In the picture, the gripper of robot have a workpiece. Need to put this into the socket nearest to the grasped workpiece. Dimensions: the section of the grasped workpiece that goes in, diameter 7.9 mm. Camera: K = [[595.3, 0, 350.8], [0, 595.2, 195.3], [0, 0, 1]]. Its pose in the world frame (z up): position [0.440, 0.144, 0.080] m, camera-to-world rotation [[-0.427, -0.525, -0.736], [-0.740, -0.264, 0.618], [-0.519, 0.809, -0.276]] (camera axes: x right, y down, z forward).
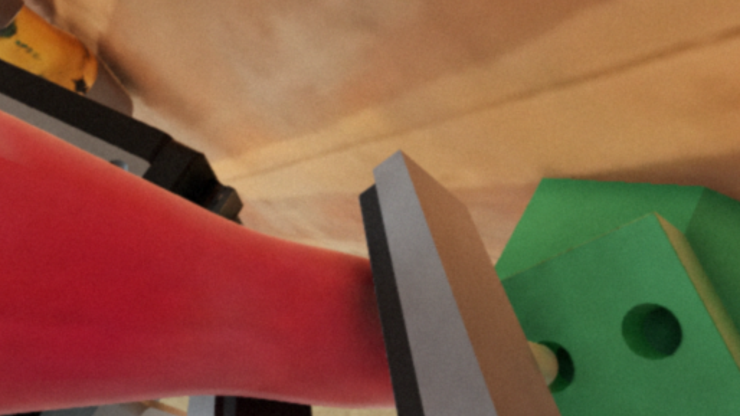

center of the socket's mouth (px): (548, 366)
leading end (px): (538, 365)
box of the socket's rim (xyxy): [523, 340, 574, 393]
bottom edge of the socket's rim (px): (554, 393)
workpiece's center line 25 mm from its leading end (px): (471, 353)
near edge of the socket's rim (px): (573, 363)
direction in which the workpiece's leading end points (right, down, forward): [0.64, 0.28, 0.72]
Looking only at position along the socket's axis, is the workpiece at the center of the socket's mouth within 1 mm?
yes
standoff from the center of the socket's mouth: 1 mm
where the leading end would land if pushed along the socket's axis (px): (539, 365)
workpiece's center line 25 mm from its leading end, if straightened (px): (480, 374)
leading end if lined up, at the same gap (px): (547, 367)
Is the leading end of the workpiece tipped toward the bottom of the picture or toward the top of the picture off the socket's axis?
down
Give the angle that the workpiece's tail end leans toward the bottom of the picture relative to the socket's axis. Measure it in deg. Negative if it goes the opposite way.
-8
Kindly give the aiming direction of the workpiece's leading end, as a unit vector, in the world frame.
[-0.95, -0.10, -0.30]
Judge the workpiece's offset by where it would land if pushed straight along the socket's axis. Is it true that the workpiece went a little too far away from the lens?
Yes
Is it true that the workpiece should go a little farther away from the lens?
No
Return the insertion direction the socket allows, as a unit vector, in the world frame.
[-0.92, 0.00, -0.39]
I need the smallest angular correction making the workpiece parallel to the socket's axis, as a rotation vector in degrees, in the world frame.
[2, -5, -5]
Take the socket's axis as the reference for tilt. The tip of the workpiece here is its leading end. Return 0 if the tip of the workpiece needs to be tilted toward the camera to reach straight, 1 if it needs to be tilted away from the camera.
1
